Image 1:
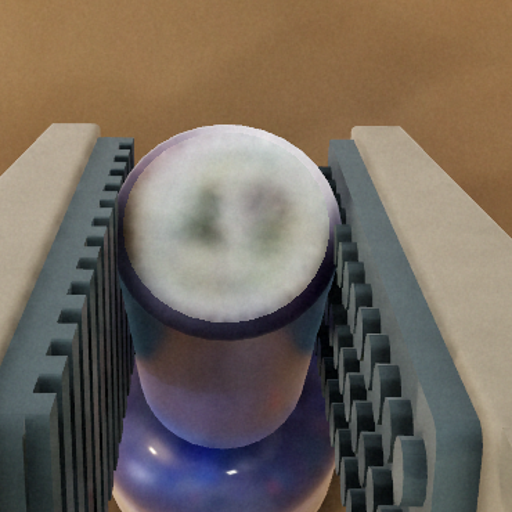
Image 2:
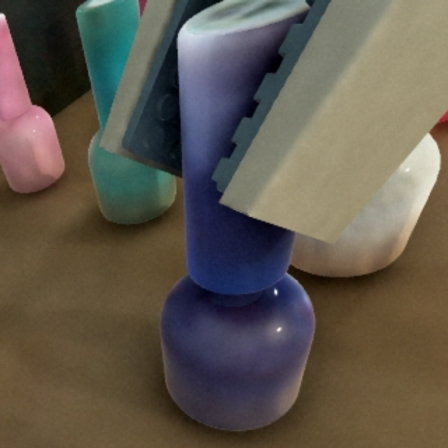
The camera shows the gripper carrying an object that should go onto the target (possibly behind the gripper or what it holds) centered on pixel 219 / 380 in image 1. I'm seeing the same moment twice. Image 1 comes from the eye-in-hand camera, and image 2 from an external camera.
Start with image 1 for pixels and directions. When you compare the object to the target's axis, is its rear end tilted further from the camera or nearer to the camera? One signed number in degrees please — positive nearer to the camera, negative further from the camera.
1.3

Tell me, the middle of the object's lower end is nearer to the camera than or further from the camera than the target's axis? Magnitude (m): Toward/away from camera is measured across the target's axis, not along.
0.000 m

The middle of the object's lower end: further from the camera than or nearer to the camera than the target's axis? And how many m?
0.000 m
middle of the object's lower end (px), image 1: (222, 370)
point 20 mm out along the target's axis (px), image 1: (218, 316)
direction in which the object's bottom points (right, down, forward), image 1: [0.01, 0.32, 0.95]
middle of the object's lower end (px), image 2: (235, 264)
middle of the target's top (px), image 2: (233, 287)
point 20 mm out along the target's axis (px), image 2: (238, 195)
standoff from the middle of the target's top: 0.005 m
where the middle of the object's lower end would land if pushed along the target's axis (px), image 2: (233, 285)
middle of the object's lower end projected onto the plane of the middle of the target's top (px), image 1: (222, 385)
